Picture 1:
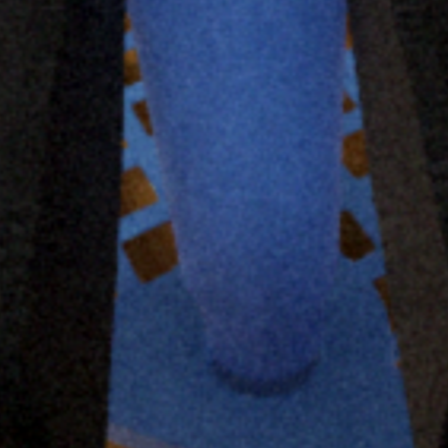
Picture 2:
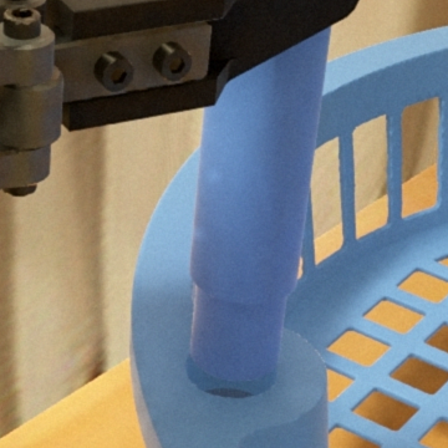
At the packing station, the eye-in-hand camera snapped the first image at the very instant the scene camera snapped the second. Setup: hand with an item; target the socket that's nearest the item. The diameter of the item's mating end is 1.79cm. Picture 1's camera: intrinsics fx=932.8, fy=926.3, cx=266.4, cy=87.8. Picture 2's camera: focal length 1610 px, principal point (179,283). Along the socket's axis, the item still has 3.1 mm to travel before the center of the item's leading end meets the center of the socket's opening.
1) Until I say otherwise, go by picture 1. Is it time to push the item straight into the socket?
Yes. It's lined up and straight, so push it straight in.
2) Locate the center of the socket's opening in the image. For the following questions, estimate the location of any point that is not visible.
(263,338)
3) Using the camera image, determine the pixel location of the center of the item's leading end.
(264,327)
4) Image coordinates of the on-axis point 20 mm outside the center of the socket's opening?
(257,273)
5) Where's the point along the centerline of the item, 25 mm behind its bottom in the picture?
(257,236)
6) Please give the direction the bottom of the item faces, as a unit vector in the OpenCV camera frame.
[0.04, 0.67, 0.74]
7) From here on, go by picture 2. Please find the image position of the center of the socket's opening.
(231,369)
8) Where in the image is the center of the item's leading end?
(234,357)
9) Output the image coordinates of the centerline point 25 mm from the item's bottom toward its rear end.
(245,252)
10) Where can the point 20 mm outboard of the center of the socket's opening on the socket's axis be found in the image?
(238,287)
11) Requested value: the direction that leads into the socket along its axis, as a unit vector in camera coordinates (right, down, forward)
[-0.05, 0.83, 0.55]
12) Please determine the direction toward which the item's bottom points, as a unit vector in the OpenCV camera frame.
[-0.07, 0.83, 0.55]
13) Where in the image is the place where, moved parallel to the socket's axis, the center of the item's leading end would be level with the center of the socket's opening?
(233,369)
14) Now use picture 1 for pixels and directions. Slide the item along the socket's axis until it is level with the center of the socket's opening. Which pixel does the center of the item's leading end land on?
(265,336)
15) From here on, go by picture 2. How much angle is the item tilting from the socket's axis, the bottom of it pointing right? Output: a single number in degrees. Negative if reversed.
-1.4
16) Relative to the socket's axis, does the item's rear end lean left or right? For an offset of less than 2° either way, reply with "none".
none
